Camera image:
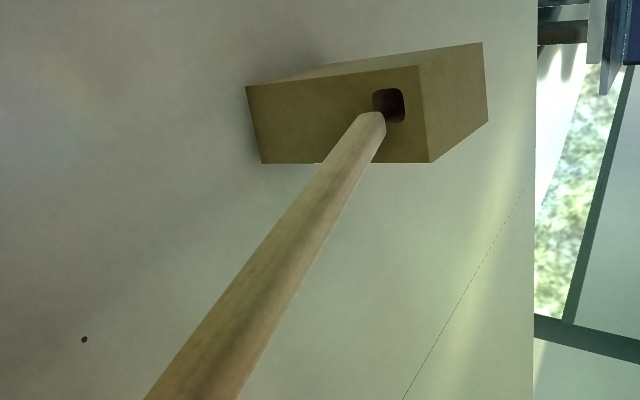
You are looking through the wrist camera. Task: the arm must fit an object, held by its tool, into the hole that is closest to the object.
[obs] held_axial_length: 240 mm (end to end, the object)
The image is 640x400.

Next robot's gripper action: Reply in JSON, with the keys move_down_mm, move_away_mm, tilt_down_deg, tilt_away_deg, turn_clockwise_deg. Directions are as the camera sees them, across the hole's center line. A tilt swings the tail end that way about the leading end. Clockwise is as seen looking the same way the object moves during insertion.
{"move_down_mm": -2.7, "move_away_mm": -5.0, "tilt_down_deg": -10, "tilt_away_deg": 14, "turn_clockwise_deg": 0}
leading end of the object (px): (372, 124)
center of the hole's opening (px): (388, 106)
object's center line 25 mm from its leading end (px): (350, 157)
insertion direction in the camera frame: [0.56, -0.35, 0.75]
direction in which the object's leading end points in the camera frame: [0.29, -0.43, 0.86]
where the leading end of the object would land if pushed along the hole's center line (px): (378, 121)
